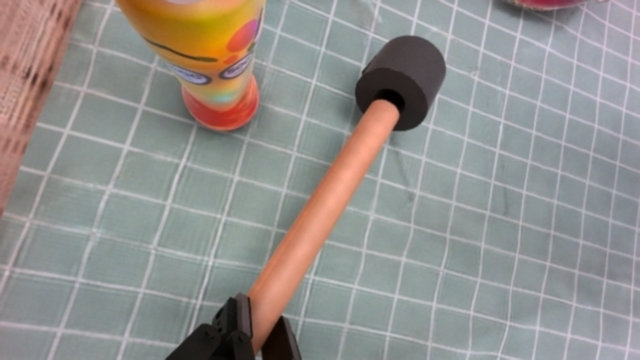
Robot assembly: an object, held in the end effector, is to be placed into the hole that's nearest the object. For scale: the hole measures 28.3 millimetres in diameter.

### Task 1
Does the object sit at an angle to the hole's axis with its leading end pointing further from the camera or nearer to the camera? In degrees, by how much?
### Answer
9° nearer

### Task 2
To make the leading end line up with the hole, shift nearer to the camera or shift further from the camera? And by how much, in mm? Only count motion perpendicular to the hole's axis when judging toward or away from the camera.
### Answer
0.1 mm nearer

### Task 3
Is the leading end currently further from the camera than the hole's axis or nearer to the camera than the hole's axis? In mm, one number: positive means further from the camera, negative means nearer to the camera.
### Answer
0.1

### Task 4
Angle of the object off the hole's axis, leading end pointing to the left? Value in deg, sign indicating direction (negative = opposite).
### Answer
0

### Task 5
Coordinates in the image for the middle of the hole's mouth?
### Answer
[389, 102]

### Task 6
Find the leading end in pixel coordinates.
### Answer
[386, 109]

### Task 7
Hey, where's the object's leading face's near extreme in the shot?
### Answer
[391, 101]

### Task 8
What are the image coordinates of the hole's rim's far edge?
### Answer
[382, 113]

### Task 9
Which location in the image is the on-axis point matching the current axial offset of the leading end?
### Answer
[385, 108]

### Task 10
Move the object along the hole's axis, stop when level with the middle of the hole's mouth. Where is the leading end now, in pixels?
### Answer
[389, 103]

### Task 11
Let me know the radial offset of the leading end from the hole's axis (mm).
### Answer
0.7
